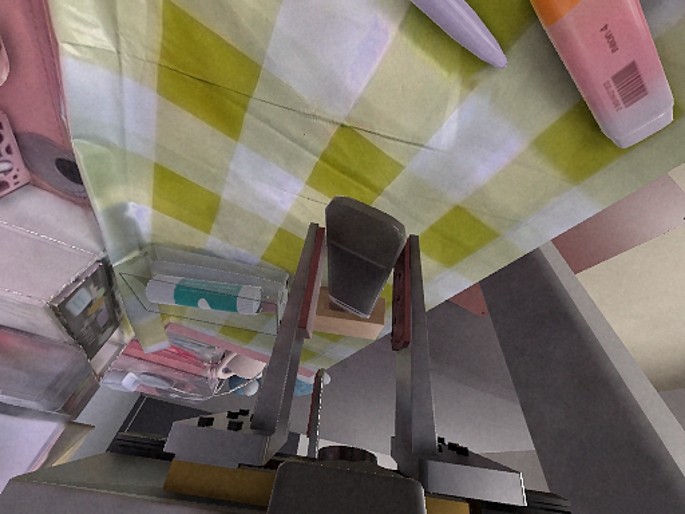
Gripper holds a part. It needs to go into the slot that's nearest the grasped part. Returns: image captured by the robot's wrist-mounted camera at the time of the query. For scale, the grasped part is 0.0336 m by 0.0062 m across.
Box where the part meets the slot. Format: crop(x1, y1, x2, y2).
crop(240, 180, 410, 350)
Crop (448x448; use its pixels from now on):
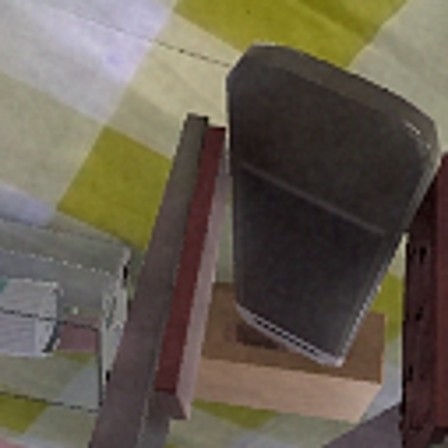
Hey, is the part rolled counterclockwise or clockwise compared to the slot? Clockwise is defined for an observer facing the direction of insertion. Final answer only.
Clockwise
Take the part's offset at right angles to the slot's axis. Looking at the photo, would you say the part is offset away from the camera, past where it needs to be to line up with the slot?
No
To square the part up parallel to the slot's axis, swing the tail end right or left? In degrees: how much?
Left, 0.6°
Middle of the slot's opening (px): (288, 339)
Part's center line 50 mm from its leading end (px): (301, 270)
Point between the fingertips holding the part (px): (321, 170)
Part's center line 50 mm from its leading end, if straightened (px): (300, 265)
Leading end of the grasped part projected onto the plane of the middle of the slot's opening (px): (286, 355)
